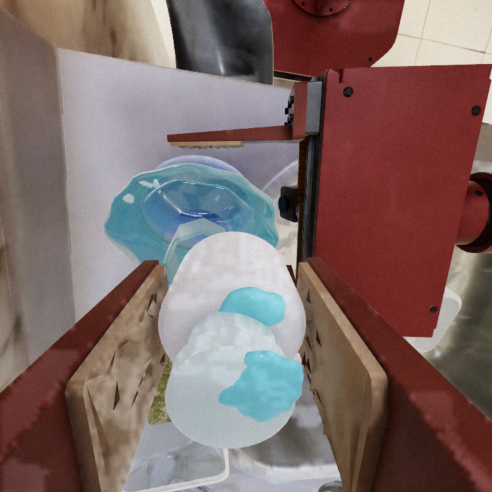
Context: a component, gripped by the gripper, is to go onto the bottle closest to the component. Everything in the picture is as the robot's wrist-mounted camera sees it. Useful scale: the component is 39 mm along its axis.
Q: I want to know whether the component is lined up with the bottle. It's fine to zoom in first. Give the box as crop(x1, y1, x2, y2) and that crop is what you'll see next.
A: crop(90, 140, 370, 420)
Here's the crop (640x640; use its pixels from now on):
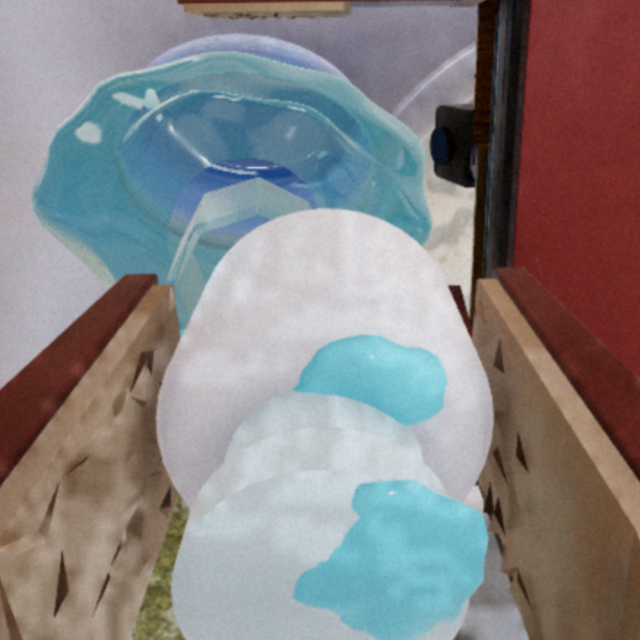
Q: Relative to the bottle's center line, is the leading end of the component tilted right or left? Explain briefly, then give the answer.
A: Leading end at [327, 332]
30 mm back along its center line: [325, 508]
If it were straight, that would be at [372, 503]
The difference has a component of 46.9 px left
At about 13.15 px/mm, that's 46.9 / 13.15 = 3.6 mm
Its back end leans asin(3.6 / 30) = 7° that way, so its leading end points right
Final answer: right
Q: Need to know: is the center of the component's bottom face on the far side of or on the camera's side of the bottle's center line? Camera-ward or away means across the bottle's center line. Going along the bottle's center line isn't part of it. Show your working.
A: Leading end at [327, 332], bottle at [253, 287]
Gap along the axis ≈ 21.0 mm
Pushed straight on, it lands at [312, 272]
Its miss has a component of 6.8 px towards the camera
Scale that way ≈ 6.17 px/mm
Offset = 6.8 / 6.17 = 1.1 mm
Final answer: camera's side
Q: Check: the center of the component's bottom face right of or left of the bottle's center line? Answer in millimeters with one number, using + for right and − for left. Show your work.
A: Leading end at [327, 332], bottle at [253, 287]
Gap along the axis ≈ 21.0 mm
Pushed straight on, it lands at [312, 272]
Its miss has a component of 59.9 px right
Scale that way ≈ 6.64 px/mm
Offset = 59.9 / 6.64 = 9.0 mm
Final answer: 9.0
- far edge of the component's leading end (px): [339, 441]
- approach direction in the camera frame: [-0.16, -0.30, 0.94]
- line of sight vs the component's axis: 26°
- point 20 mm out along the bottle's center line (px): [254, 347]
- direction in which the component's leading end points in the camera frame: [-0.04, -0.31, 0.95]
